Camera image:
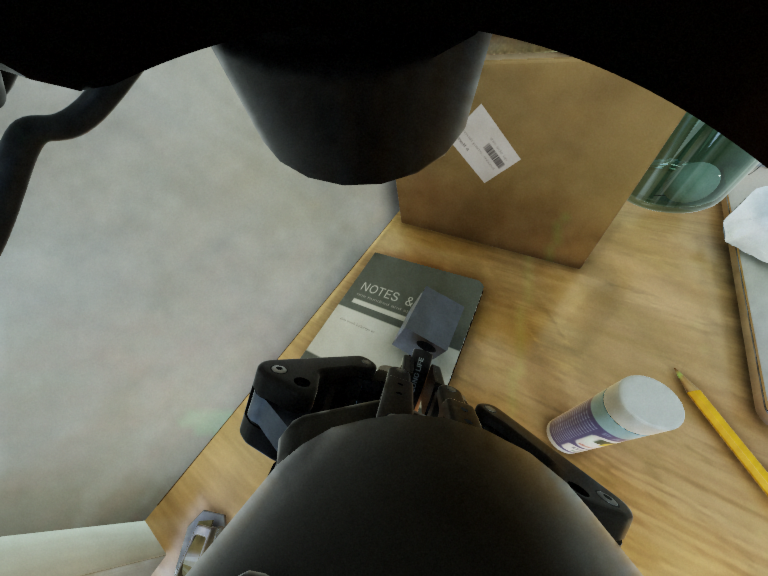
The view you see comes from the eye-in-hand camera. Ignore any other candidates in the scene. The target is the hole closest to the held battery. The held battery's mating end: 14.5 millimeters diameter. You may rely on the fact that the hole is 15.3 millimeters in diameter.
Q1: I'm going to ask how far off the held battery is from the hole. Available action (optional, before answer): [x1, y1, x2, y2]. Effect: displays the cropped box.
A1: [360, 300, 460, 400]
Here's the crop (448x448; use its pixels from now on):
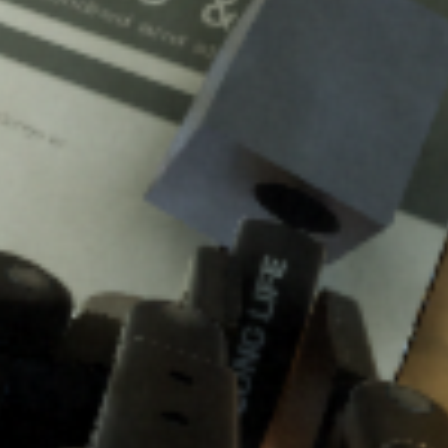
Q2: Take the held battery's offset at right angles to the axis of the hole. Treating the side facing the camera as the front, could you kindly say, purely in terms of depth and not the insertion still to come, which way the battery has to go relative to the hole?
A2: Toward the back
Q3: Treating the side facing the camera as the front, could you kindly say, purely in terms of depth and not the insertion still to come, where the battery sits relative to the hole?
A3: In front of it
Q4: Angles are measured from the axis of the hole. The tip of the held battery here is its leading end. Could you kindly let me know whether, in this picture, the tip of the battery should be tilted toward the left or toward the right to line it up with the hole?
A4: The tip should be tilted toward the right.
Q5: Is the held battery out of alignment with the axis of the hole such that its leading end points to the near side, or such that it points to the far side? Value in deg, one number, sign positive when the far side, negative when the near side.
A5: -10
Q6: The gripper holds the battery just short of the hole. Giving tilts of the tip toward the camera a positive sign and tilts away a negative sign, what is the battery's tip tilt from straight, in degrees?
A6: +10°
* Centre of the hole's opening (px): (296, 209)
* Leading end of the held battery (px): (284, 232)
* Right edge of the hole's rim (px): (339, 230)
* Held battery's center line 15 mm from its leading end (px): (257, 327)
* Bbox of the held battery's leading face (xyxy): [240, 216, 328, 248]
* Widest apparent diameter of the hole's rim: 96 px
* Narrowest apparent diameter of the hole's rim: 35 px
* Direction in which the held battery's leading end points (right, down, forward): [0.32, -0.88, 0.36]
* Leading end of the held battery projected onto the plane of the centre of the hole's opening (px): (300, 195)
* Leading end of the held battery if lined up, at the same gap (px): (279, 246)
